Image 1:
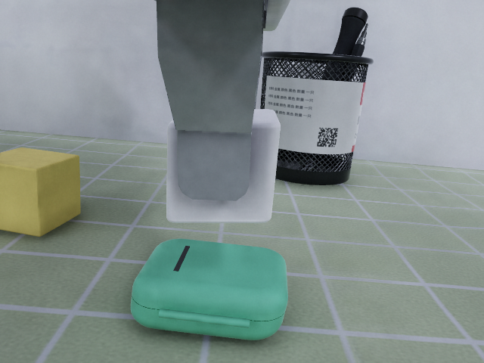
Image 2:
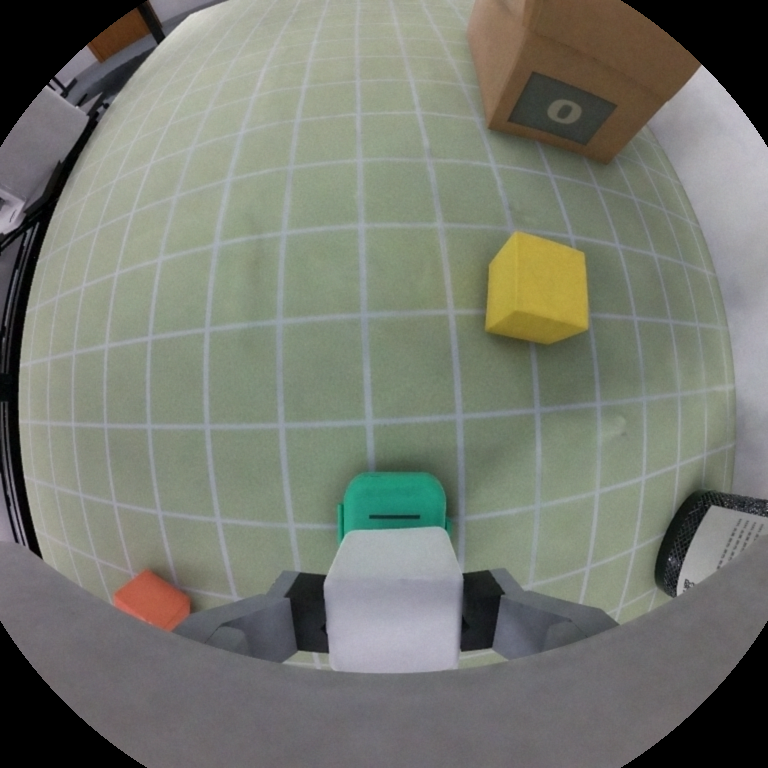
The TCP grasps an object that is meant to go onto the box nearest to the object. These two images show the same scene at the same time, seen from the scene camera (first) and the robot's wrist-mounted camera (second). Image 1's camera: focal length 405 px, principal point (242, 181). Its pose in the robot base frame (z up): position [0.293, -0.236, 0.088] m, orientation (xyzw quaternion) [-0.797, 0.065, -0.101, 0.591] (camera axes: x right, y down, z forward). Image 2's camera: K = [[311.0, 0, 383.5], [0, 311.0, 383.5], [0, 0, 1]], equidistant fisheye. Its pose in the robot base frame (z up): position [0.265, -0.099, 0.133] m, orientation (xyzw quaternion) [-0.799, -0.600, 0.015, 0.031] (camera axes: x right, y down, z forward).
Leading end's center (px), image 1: (221, 205)
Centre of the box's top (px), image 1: (217, 261)
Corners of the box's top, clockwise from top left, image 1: (165, 234), (281, 246), (284, 295), (137, 279)
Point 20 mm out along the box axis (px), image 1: (221, 208)
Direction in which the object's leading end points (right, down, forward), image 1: [0.01, 0.96, 0.29]
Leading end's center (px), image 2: (396, 573)
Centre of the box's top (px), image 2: (394, 546)
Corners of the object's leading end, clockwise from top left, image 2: (342, 528), (446, 524), (445, 609), (348, 613)
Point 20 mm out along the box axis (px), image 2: (397, 571)
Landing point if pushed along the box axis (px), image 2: (393, 546)
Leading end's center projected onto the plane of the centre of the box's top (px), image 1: (217, 261)
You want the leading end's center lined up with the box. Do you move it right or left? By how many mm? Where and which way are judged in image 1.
0.1 mm left
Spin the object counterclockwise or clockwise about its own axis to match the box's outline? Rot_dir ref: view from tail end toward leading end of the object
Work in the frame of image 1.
Clockwise
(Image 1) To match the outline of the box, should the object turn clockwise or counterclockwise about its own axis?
Clockwise
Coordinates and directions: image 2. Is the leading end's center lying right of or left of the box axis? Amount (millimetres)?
0.4 mm left
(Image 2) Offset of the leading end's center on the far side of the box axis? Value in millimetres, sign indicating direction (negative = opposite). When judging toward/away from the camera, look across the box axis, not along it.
0.1
